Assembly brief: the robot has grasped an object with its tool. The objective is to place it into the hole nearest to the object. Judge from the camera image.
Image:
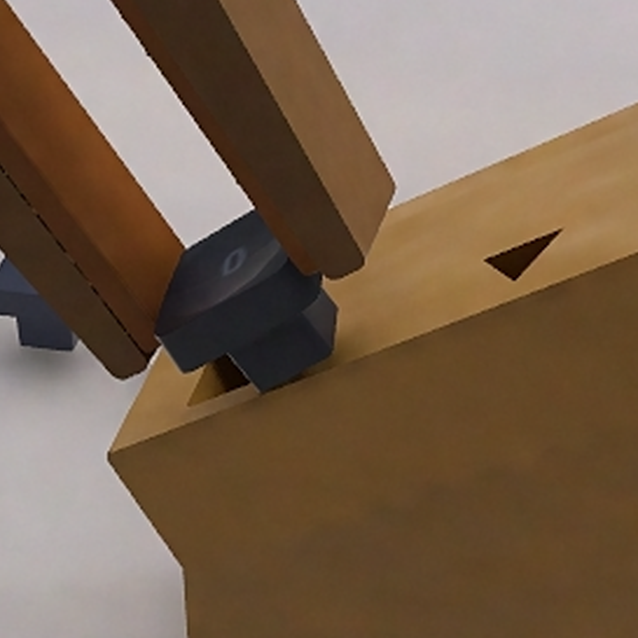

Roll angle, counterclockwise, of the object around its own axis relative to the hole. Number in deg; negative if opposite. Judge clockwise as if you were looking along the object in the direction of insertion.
5

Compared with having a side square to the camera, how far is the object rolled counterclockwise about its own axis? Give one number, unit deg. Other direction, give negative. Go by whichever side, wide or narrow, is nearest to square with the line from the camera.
-25

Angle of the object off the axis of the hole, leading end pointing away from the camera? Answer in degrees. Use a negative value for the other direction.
4

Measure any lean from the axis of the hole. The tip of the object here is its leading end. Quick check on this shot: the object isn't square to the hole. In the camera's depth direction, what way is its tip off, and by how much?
Away from the camera, 4°

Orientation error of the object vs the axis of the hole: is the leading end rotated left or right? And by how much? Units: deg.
Right, 7 degrees

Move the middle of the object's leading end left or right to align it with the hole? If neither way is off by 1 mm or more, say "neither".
Left

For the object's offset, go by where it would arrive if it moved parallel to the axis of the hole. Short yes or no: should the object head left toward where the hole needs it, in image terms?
Yes

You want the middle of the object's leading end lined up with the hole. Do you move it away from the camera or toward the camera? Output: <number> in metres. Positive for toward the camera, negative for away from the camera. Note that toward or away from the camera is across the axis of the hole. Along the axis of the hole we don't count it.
-0.0080

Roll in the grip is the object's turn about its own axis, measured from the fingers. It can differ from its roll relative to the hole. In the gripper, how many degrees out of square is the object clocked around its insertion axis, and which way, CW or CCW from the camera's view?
7° CCW
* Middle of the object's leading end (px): (298, 348)
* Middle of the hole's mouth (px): (236, 368)
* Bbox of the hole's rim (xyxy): [184, 327, 286, 409]
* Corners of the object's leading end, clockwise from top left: (266, 343), (338, 303), (332, 355), (257, 394)
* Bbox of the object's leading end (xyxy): [257, 303, 338, 394]
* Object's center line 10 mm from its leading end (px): (237, 273)
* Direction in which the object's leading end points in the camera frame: [0.59, 0.64, 0.49]
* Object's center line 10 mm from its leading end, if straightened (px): (246, 263)
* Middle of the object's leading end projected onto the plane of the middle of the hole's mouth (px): (305, 360)
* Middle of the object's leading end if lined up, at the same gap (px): (229, 357)
